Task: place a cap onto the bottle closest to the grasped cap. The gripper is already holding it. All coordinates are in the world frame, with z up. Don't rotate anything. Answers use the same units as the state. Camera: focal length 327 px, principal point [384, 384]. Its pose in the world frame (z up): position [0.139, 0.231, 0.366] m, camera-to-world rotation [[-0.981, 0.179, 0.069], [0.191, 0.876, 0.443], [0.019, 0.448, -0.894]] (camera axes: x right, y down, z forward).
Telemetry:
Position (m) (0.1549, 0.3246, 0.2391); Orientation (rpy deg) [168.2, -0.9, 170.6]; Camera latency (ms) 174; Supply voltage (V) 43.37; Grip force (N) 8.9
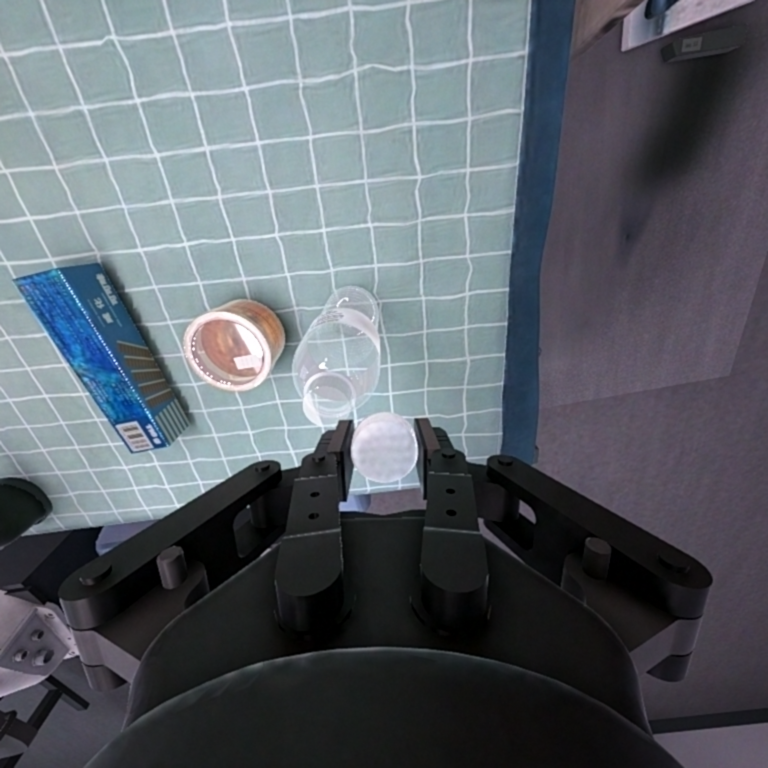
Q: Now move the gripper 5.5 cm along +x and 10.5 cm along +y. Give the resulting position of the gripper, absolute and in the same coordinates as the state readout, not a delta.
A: (0.2099, 0.4296, 0.2391)

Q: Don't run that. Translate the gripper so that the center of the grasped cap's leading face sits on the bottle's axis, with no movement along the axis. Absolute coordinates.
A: (0.1847, 0.3148, 0.2391)
